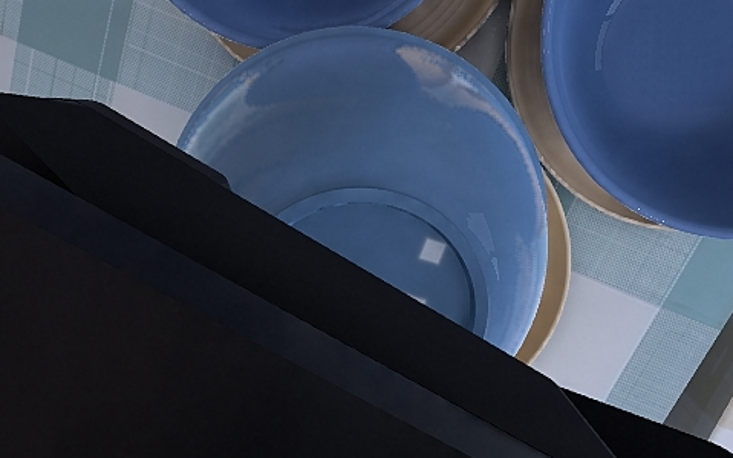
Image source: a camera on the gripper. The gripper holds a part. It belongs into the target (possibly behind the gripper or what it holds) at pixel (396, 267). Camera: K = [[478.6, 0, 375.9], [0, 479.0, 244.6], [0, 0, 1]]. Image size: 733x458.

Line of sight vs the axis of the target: 17°
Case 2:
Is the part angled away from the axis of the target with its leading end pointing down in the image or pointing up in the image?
Up
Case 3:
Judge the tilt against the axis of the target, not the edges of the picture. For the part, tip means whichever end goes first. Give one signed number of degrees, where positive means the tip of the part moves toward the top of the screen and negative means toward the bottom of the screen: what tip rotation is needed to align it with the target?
-3
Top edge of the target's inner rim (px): (398, 98)
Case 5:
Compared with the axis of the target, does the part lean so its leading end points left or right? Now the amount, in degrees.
Left, 11°
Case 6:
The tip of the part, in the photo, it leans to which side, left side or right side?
left
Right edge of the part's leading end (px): (544, 229)
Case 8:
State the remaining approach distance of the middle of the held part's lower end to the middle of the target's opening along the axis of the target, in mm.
Unclear from this far: probably 46 to 76 mm. A closer look would settle it.
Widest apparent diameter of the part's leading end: 381 px
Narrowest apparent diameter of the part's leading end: 368 px
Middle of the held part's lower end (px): (358, 233)
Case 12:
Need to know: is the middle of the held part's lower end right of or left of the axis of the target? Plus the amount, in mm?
Left, 10.7 mm
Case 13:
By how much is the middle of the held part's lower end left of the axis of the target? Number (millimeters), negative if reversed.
10.7
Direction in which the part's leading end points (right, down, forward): [-0.04, -0.28, 0.96]
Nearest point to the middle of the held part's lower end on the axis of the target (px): (381, 307)
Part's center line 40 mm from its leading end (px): (358, 261)
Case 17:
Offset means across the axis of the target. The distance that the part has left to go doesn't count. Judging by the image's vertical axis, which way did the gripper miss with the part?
Up
